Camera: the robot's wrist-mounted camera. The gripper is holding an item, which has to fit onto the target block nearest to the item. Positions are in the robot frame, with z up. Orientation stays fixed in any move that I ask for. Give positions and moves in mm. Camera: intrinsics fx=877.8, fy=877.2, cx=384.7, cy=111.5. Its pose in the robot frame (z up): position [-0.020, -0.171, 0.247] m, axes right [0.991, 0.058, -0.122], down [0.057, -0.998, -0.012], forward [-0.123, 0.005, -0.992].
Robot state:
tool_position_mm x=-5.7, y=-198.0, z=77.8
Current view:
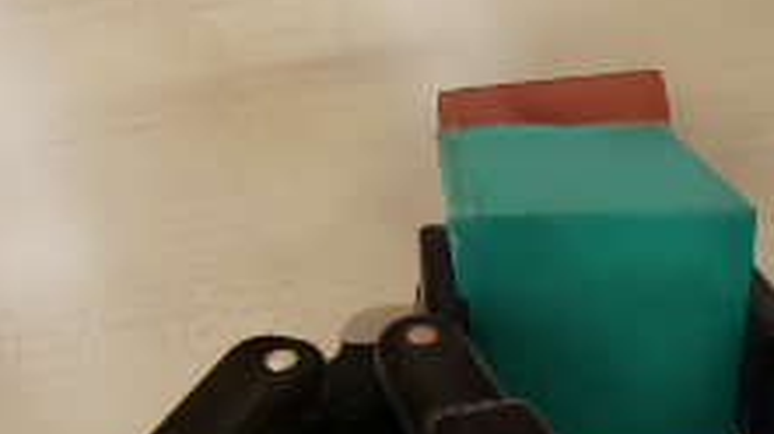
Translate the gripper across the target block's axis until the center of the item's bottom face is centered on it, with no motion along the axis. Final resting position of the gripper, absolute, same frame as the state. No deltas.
x=-3.0, y=-191.3, z=77.8
